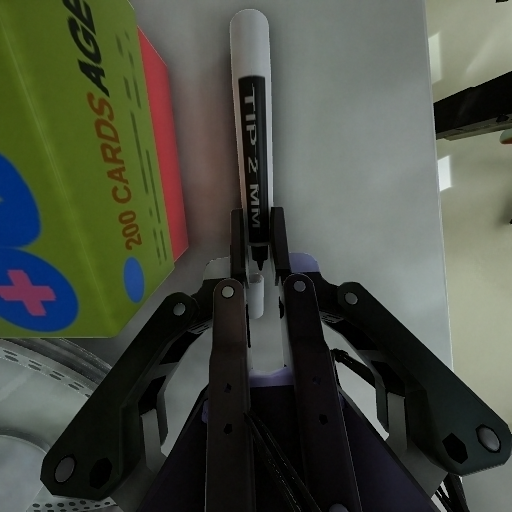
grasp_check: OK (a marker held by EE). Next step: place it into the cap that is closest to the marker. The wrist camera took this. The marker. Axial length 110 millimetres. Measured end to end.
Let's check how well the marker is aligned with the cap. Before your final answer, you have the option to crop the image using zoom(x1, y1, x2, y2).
zoom(200, 200, 300, 300)
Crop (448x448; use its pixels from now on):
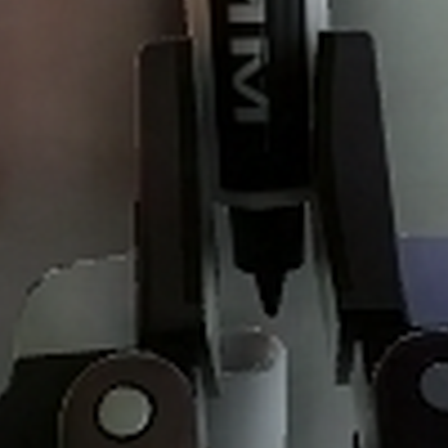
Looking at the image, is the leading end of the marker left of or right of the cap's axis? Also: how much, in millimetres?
Right, 6.5 mm
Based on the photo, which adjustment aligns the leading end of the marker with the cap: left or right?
Left
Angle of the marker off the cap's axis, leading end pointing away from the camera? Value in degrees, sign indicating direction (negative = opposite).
0
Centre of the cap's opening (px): [227, 349]
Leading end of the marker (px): [271, 313]
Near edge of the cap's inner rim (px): [227, 371]
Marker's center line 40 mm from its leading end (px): [257, 17]
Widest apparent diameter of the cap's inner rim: 83 px
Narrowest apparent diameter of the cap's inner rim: 40 px
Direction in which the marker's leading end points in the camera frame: [0.05, 0.93, 0.37]
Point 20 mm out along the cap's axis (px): [220, 219]
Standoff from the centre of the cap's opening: 6.6 mm
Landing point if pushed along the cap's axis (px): [272, 354]
